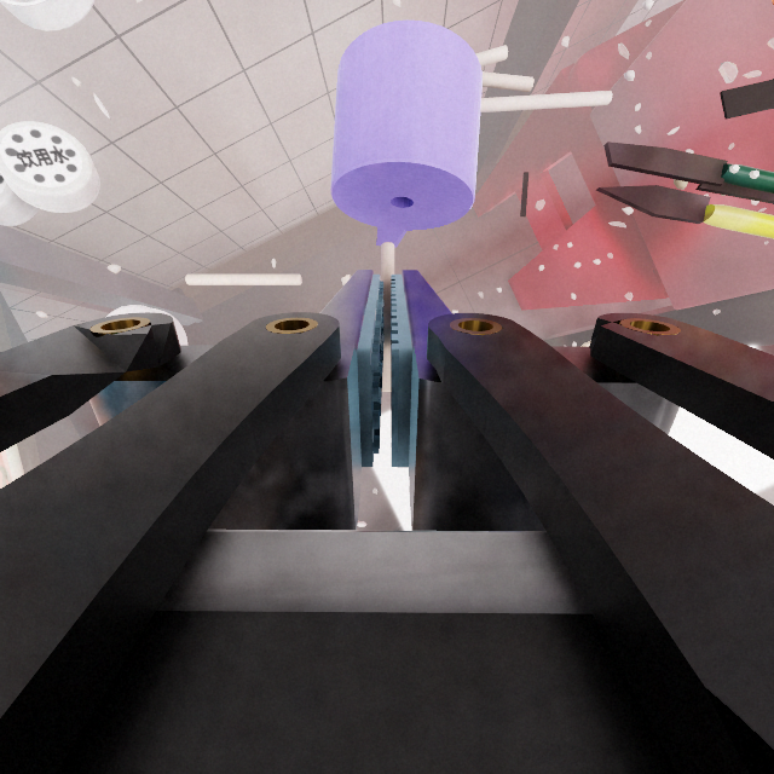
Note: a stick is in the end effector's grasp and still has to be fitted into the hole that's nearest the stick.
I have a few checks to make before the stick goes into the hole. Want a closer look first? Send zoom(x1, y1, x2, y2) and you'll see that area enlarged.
zoom(310, 160, 530, 380)
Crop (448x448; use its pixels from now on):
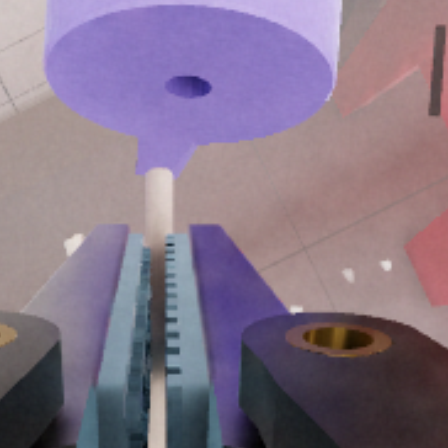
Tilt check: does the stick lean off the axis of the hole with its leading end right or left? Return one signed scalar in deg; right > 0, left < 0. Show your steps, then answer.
Leading end at (159, 171)
30 mm back along its center line: (158, 367)
If it were straight, that would be at (147, 367)
The difference has a component of 11.3 px right
At about 6.55 px/mm, that's 11.3 / 6.55 = 1.7 mm
Its back end leans asin(1.7 / 30) = 3° that way, so its leading end points left
Final answer: -3
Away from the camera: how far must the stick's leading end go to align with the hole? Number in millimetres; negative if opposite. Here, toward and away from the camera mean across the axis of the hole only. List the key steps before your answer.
Leading end at (159, 171), hole at (188, 87)
Gap along the axis ≈ 11.2 mm
Pushed straight in, it lands at (163, 97)
Its miss has a component of 11.9 px away from the camera
Scale that way ≈ 3.11 px/mm
Offset = 11.9 / 3.11 = 3.8 mm
Final answer: -3.8
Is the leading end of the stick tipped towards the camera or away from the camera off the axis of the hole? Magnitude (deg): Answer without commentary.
away, 2°
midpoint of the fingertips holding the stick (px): (158, 312)
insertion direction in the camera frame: [0.06, -1.00, -0.02]
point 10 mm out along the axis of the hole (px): (184, 155)
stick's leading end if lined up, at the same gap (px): (183, 163)
